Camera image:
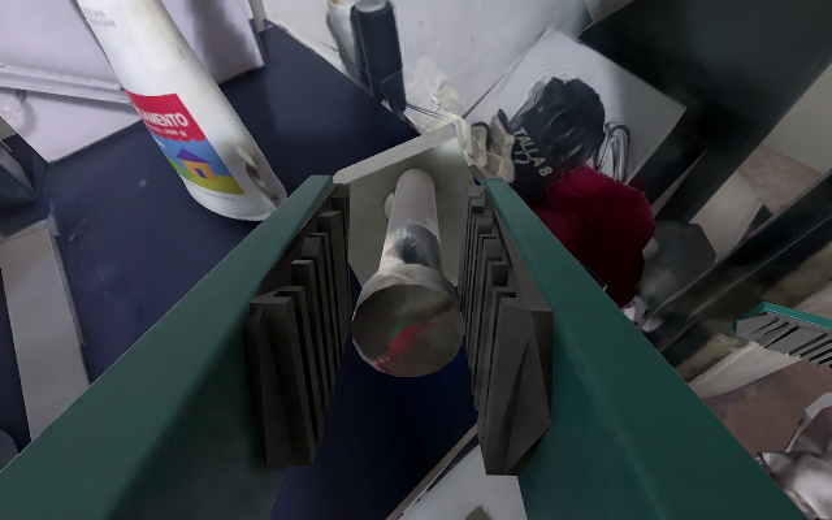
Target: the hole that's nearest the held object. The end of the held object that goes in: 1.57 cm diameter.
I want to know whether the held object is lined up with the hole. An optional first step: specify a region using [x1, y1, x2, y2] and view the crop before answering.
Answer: [340, 110, 470, 240]
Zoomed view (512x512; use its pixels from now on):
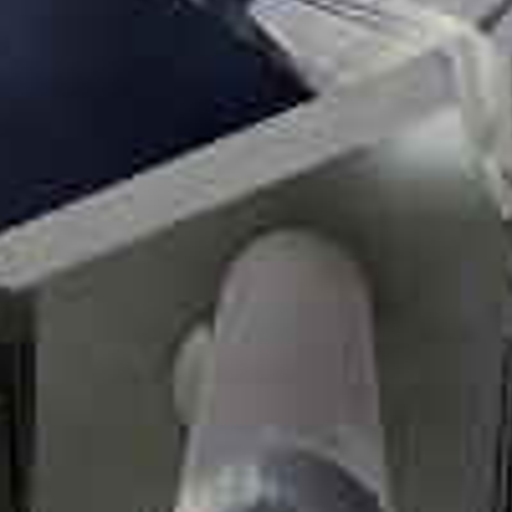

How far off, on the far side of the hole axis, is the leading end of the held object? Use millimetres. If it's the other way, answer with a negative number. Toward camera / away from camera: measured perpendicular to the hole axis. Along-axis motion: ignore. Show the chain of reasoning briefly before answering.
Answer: Leading end at [295, 302], hole at [248, 385]
Gap along the axis ≈ 2.0 mm
Pushed straight in, it lands at [295, 298]
Its miss has a component of 93.1 px closer to the camera
Scale that way ≈ 8.75 px/mm
Offset = 93.1 / 8.75 = 10.6 mm
Answer: -10.6

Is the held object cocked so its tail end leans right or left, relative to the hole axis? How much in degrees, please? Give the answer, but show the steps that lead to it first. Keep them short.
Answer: Leading end at [295, 302]
50 mm back along its center line: [286, 466]
If it were straight, that would be at [280, 451]
The difference has a component of 8.0 px right
At about 12.38 px/mm, that's 8.0 / 12.38 = 0.6 mm
Its tail end leans asin(0.6 / 50) = 1° that way, so its leading end points left
Answer: 1° right
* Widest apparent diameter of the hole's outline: 154 px
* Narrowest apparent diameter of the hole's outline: 145 px
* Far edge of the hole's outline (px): [238, 457]
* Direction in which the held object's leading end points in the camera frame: [0.01, -0.43, 0.90]
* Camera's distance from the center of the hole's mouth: 18.3 cm
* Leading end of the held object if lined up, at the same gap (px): [247, 390]
